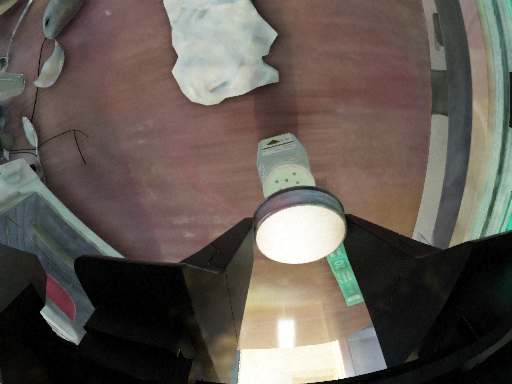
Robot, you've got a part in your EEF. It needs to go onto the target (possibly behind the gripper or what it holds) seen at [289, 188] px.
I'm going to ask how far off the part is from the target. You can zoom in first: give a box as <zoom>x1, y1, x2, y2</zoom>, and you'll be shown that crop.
<zoom>220, 110, 410, 300</zoom>
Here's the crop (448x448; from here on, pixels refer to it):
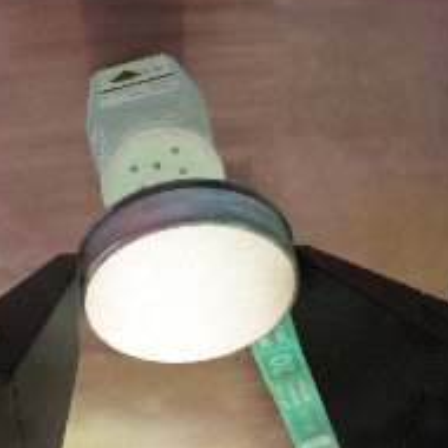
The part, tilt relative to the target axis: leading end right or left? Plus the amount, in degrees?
5 deg right
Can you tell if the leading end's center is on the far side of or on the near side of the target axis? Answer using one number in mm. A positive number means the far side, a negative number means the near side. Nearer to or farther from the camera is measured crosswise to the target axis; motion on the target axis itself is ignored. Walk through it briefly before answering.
Leading end at x=186, y=263, target at x=164, y=185
Gap along the axis ≈ 59.0 mm
Pushed straight on, it lands at x=158, y=161
Its miss has a component of 25.3 px to the near side
Scale that way ≈ 3.01 px/mm
Offset = 25.3 / 3.01 = 8.4 mm
=> -8.4
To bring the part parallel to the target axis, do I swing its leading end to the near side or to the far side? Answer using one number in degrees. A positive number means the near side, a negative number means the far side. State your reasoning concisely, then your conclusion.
If it were straight, the part would be seen about 33° from end-on
It's seen about 47° from end-on
Its tail end leans 47 - 33 = 14° to the far side, so its leading end points to the near side
=> -14
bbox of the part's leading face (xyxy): [76, 176, 292, 329]
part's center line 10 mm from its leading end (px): x=191, y=301
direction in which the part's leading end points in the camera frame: [0.04, -0.63, 0.78]
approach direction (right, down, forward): [0.03, -0.41, 0.91]
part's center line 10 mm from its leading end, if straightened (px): x=193, y=291
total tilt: 15 deg
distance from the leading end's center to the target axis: 8.4 mm
